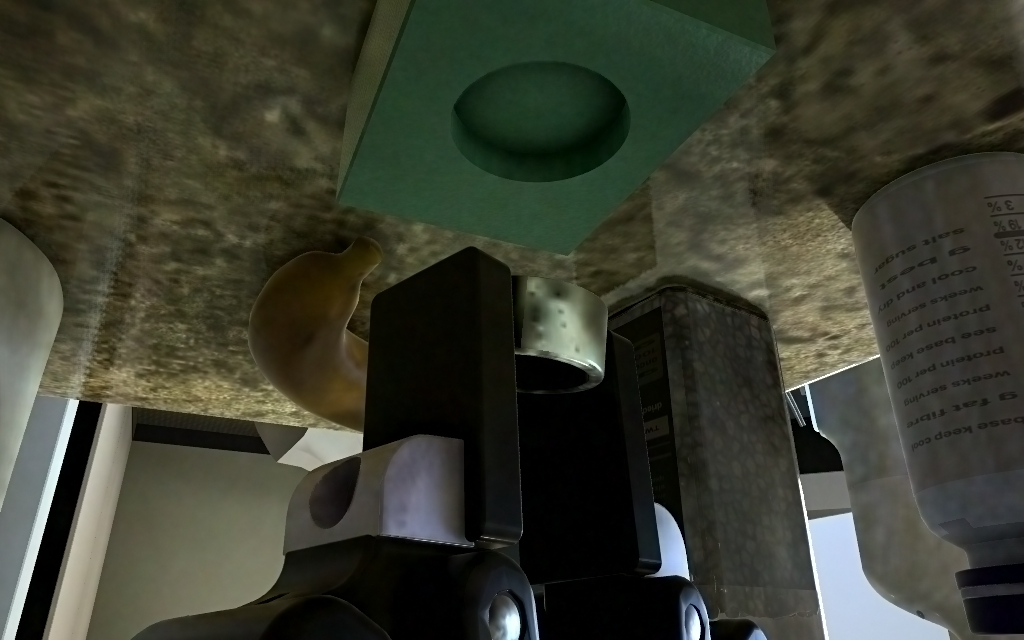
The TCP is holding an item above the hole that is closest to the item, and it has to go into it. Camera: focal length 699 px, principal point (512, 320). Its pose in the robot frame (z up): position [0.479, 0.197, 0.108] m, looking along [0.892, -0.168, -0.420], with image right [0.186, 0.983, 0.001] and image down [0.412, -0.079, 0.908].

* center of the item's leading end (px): (529, 305)
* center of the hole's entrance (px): (539, 128)
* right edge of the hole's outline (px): (630, 126)
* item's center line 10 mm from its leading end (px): (523, 367)
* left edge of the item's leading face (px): (453, 299)
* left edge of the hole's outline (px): (450, 131)
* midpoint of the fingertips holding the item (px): (512, 315)
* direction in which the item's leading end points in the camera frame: [0.10, -0.94, 0.33]
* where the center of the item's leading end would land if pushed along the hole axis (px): (527, 146)
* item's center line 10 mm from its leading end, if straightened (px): (530, 366)

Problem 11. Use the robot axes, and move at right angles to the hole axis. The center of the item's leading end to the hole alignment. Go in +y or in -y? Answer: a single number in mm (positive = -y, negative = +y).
-2.7

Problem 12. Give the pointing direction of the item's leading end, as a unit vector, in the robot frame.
[-0.07, 0.12, -0.99]

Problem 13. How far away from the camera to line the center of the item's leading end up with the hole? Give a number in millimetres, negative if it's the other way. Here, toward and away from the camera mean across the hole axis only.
-4.5

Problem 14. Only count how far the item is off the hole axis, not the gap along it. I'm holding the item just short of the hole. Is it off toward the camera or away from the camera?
It's off away from the camera.

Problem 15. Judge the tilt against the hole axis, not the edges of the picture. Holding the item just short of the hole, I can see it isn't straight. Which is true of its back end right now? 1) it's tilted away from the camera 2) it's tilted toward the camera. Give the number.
1

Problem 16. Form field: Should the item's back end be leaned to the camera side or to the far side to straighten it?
The back end should be leaned 5° to the camera side.

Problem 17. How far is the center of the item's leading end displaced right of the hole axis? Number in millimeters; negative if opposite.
-2.1

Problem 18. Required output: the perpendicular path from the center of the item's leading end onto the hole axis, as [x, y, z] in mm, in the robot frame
[-4.1, 2.7, 0.0]

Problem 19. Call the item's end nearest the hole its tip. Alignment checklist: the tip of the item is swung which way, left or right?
right
